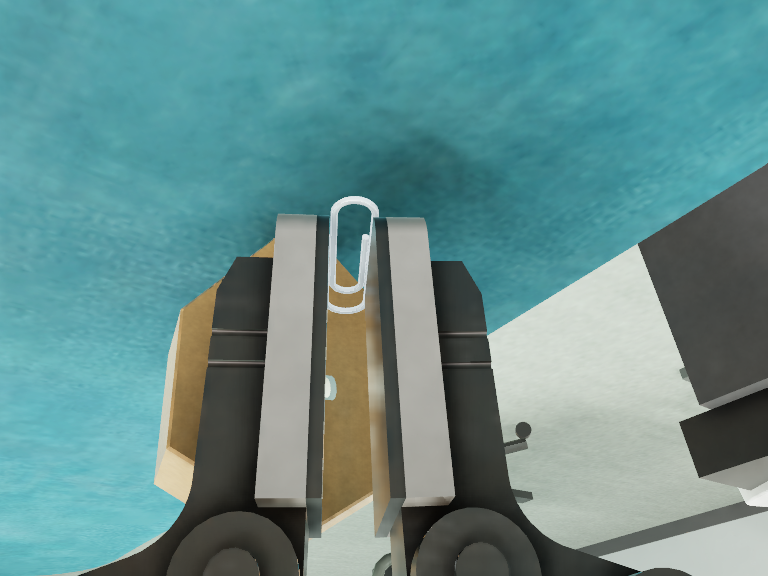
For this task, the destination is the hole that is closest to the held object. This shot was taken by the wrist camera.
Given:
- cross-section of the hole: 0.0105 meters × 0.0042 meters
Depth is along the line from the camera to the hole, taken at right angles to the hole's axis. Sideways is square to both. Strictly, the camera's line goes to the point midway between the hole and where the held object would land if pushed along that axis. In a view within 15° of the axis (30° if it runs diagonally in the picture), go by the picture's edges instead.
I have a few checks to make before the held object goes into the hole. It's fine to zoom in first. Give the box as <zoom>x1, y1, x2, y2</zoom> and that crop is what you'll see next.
<zoom>260, 230, 510, 480</zoom>
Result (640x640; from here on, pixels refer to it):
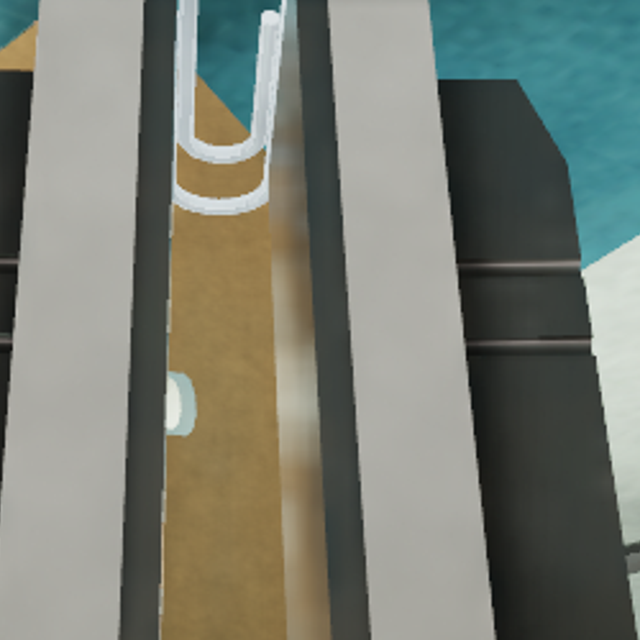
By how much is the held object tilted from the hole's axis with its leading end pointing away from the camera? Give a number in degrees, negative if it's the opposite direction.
9.3
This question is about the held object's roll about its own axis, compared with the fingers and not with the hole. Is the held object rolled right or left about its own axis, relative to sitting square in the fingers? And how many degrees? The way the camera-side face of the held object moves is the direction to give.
left, 1.2°
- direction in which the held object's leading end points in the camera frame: [-0.08, 0.56, 0.83]
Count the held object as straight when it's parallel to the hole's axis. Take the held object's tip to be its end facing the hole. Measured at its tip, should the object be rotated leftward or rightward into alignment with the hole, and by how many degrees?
Leftward, 14.9°
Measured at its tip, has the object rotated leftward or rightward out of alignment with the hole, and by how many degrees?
Rightward, 14.9°
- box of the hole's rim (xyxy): [42, 366, 180, 428]
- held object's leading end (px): (217, 211)
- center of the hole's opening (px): (112, 397)
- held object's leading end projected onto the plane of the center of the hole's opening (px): (112, 373)
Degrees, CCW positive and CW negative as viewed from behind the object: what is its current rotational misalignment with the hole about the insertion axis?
-3.7°
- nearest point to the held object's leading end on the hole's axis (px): (218, 237)
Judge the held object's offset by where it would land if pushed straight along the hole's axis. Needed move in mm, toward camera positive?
1.7 mm
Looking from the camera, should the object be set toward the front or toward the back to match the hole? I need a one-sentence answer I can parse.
It should be set toward the front.
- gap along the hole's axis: 23.5 mm
